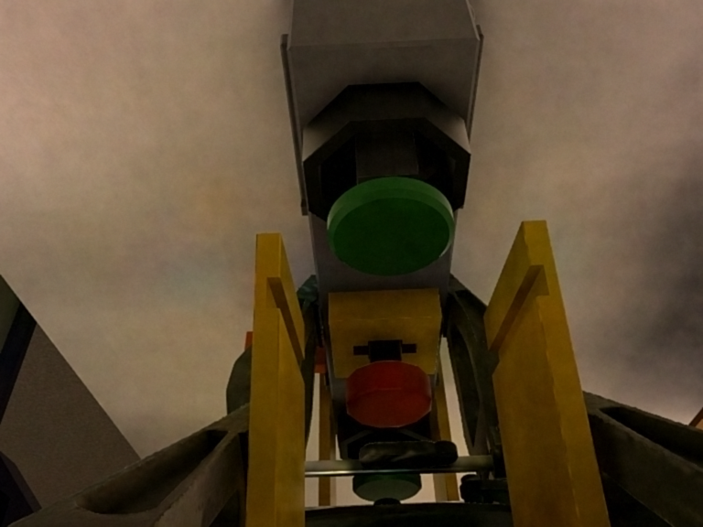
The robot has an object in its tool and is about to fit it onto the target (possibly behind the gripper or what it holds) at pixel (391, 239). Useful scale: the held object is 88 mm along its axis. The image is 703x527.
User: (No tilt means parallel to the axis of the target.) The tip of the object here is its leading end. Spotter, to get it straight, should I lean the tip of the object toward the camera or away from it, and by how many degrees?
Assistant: Away from the camera, 13°
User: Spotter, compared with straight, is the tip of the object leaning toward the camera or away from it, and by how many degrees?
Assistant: Toward the camera, 13°
